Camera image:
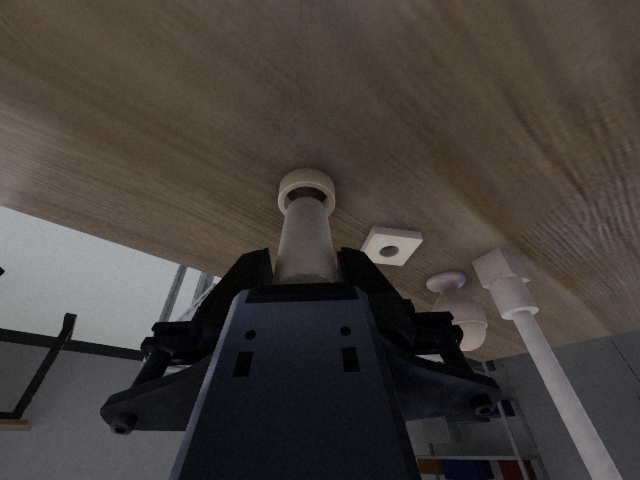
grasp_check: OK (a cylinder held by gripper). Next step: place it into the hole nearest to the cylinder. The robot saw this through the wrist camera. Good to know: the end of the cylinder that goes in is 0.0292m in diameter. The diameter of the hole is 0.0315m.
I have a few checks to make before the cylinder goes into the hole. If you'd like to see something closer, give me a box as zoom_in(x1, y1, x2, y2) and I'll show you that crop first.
zoom_in(220, 170, 430, 380)
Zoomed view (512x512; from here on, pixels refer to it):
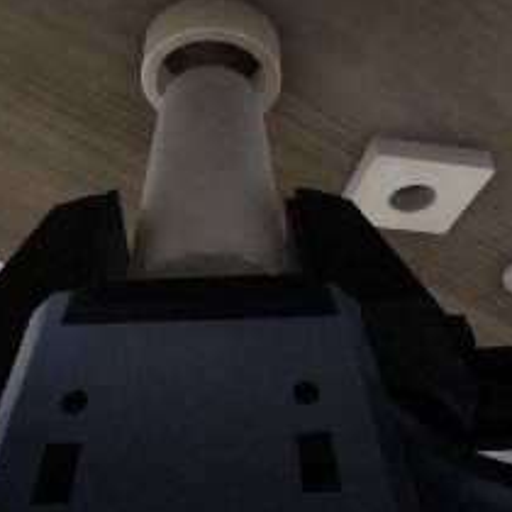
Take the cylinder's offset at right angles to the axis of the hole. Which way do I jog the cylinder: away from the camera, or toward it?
toward
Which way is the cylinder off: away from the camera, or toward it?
away
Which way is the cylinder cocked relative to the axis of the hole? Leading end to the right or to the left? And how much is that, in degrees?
left, 1°
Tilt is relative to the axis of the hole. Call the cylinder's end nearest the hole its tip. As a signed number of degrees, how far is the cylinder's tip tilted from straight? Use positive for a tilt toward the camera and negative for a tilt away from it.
-24°
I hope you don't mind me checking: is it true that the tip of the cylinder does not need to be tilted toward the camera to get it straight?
No
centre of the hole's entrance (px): (211, 84)
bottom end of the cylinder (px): (211, 113)
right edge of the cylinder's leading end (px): (261, 115)
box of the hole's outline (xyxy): [155, 41, 267, 122]
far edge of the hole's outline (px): (210, 123)
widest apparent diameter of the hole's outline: 112 px
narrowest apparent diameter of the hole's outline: 81 px
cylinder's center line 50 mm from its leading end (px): (210, 200)
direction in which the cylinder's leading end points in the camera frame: [-0.04, -0.46, 0.89]
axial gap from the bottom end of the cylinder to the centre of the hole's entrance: 0.0090 m
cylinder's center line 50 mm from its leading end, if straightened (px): (206, 265)
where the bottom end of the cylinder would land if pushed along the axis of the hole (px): (211, 91)
